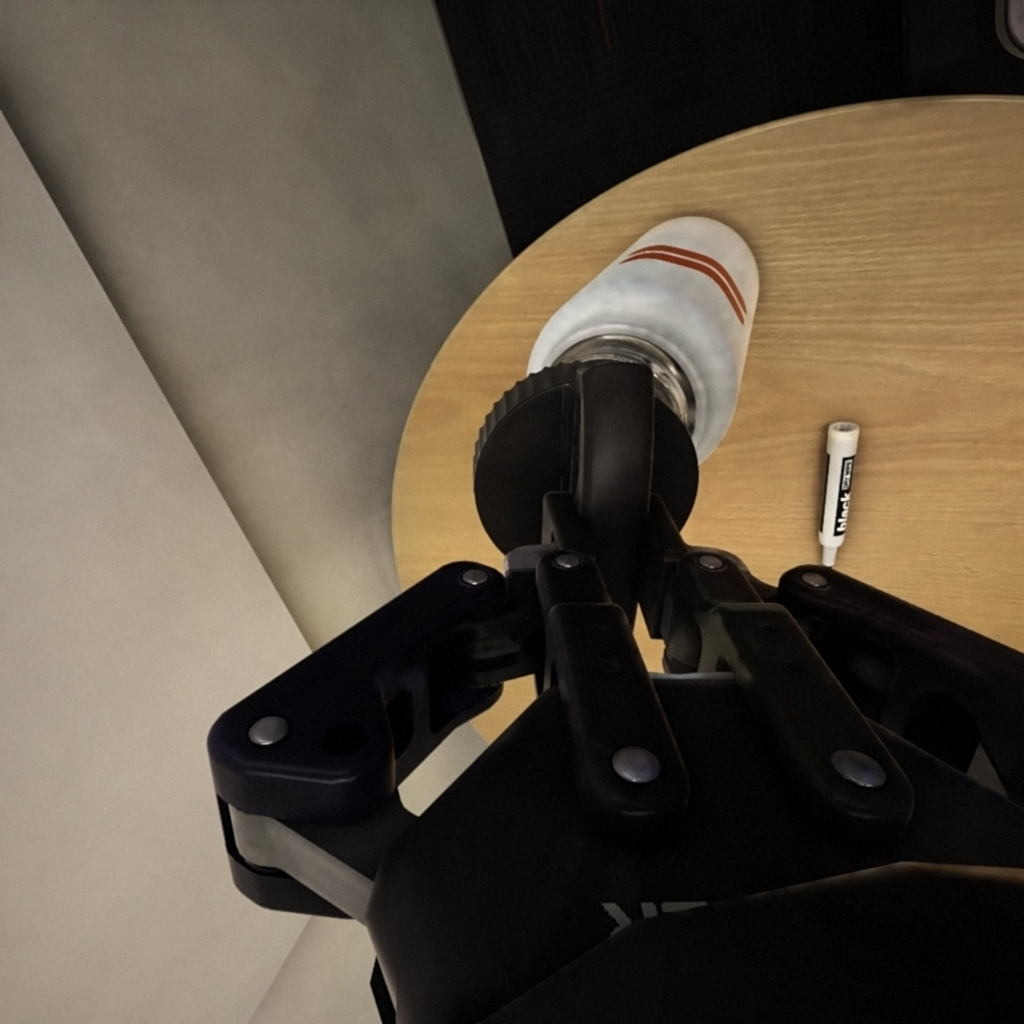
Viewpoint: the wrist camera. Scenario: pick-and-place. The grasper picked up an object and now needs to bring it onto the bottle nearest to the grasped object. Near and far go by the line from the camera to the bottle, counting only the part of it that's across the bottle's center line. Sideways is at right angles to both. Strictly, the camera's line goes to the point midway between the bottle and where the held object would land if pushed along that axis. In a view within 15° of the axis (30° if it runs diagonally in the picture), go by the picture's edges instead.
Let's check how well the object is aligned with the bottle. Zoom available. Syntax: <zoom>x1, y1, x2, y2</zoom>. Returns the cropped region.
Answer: <zoom>310, 300, 730, 720</zoom>
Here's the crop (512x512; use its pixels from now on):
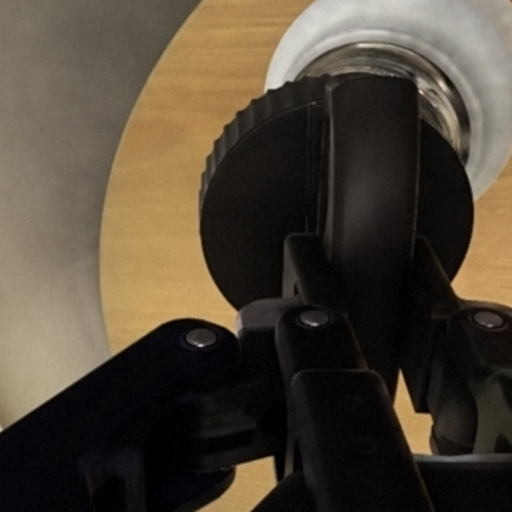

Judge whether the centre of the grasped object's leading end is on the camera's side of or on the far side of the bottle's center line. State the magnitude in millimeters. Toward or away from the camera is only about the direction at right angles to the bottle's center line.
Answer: camera's side, 5.3 mm

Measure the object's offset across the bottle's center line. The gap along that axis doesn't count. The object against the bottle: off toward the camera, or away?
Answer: toward the camera

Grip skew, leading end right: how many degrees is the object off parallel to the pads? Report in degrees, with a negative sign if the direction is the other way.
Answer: 0

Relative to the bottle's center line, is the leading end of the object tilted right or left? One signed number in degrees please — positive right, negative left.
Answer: -18

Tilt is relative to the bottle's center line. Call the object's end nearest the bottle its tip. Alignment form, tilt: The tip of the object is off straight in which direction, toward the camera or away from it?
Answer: The tip is off straight by 14° away from the camera.

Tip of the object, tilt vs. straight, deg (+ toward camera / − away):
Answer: -14°
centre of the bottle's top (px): (360, 155)
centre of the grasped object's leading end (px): (327, 199)
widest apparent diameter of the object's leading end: 259 px
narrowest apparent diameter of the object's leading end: 234 px
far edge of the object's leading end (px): (276, 303)
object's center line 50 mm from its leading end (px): (355, 289)
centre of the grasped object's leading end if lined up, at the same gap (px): (325, 217)
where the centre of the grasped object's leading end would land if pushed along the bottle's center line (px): (363, 139)
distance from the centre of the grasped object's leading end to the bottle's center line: 5.6 mm
